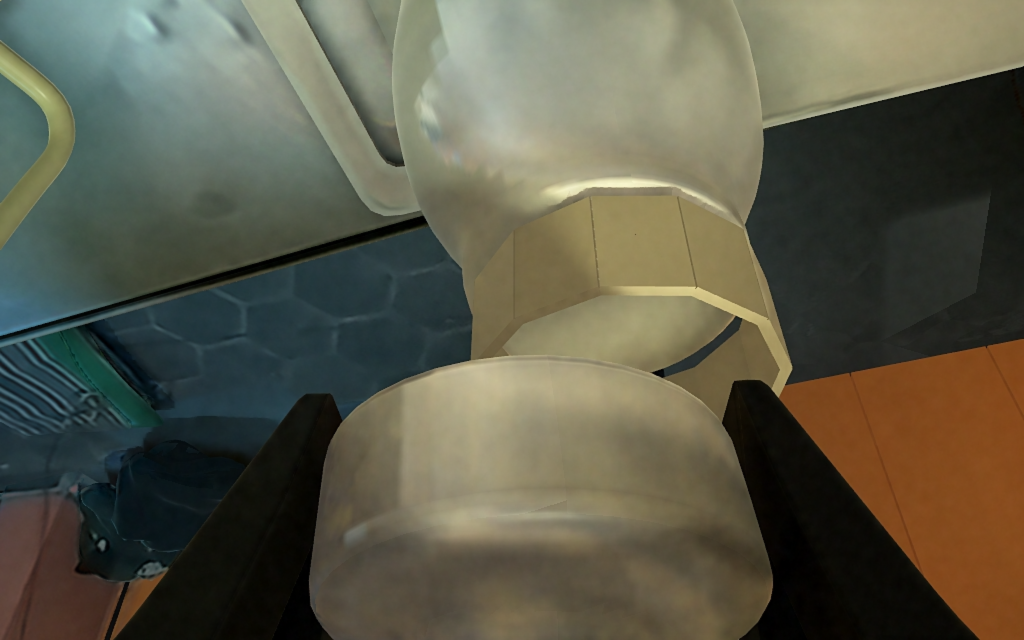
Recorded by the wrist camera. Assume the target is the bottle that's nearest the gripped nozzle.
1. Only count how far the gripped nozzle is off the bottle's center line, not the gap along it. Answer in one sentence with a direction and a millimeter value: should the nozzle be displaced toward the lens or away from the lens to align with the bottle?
It should be displaced 3.7 mm away from the lens.
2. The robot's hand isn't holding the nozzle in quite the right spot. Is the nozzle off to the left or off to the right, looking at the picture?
It's off to the left.
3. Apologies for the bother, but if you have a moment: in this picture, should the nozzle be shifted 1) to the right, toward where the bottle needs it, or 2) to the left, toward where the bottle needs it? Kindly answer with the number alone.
1
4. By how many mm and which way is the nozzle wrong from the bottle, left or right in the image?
11.9 mm left
